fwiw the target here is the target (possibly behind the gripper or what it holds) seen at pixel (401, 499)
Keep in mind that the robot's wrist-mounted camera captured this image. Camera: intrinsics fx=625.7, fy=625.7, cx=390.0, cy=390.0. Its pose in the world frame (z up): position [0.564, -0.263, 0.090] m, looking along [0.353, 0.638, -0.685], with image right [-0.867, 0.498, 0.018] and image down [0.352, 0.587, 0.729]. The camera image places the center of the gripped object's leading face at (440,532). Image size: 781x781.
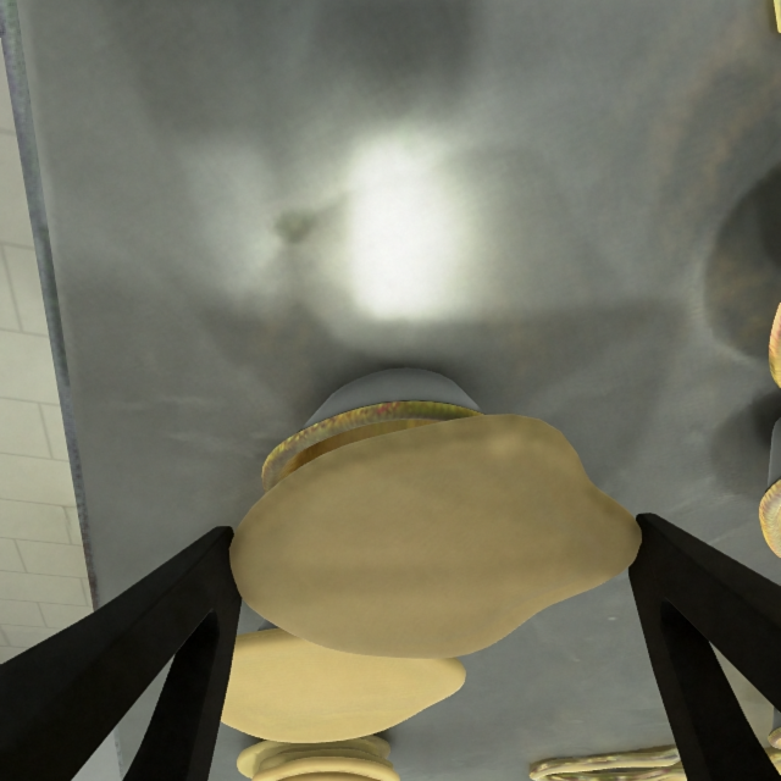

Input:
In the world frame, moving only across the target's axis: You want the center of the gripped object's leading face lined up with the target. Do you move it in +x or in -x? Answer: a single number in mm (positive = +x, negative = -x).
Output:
+8.4
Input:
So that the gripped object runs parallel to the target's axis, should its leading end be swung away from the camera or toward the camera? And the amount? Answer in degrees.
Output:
Toward, 1°
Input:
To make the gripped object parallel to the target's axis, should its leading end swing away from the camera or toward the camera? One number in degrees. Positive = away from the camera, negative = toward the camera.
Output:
-1
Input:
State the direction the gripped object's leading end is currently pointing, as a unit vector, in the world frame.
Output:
[-0.01, 0.03, -1.00]
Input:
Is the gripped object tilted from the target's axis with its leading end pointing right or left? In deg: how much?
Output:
Right, 1°
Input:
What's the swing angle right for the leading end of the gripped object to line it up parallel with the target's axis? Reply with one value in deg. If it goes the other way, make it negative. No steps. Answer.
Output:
-1
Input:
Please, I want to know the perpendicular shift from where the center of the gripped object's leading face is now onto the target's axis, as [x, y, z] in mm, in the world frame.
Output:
[8.4, 1.4, 0.0]
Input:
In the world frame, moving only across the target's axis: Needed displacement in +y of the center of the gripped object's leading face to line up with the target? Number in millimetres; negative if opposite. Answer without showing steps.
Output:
+1.4
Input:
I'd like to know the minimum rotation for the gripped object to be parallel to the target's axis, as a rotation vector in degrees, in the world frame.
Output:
[-2, 0, 0]
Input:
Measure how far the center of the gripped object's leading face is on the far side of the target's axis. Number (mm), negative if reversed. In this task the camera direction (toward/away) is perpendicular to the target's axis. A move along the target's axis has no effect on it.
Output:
-5.0
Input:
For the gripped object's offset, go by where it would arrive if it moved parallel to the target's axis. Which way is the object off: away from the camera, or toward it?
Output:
toward
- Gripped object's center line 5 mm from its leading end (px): (441,557)
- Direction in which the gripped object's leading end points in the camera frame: [0.00, -0.72, 0.70]
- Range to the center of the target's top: 12.4 cm
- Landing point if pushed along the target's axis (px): (436,483)
